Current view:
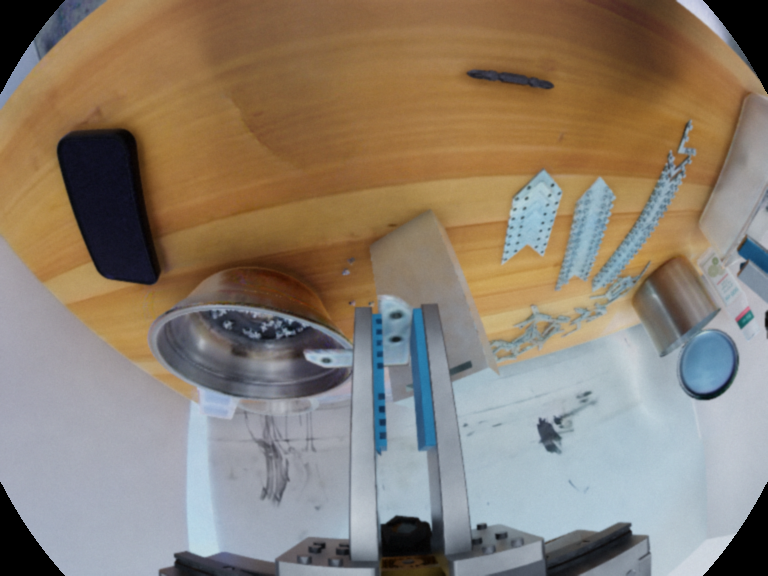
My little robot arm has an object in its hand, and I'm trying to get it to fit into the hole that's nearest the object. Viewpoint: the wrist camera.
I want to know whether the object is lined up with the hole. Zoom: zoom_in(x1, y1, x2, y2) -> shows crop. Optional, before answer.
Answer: zoom_in(270, 180, 540, 450)
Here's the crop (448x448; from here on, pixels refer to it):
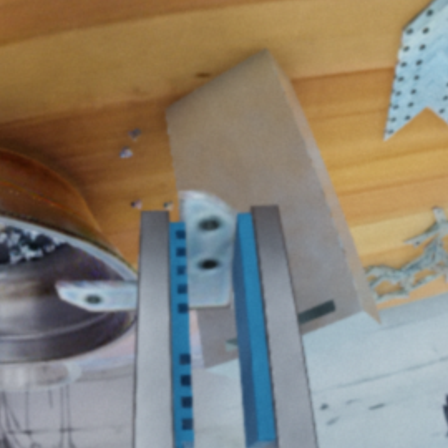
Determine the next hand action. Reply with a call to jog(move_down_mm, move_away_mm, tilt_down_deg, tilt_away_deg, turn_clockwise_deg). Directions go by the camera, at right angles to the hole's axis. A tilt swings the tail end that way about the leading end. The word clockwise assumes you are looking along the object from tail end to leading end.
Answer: jog(-0.3, 2.2, -1, -13, -1)
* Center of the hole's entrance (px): (278, 327)
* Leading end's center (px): (231, 305)
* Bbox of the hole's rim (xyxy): [224, 299, 336, 352]
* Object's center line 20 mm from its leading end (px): (177, 279)
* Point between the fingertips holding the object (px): (209, 237)
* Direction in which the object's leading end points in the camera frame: [0.72, 0.47, 0.52]
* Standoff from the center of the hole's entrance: 34 mm
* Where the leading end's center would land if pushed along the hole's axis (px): (282, 330)
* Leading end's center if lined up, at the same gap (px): (226, 301)
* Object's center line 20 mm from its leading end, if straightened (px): (190, 284)
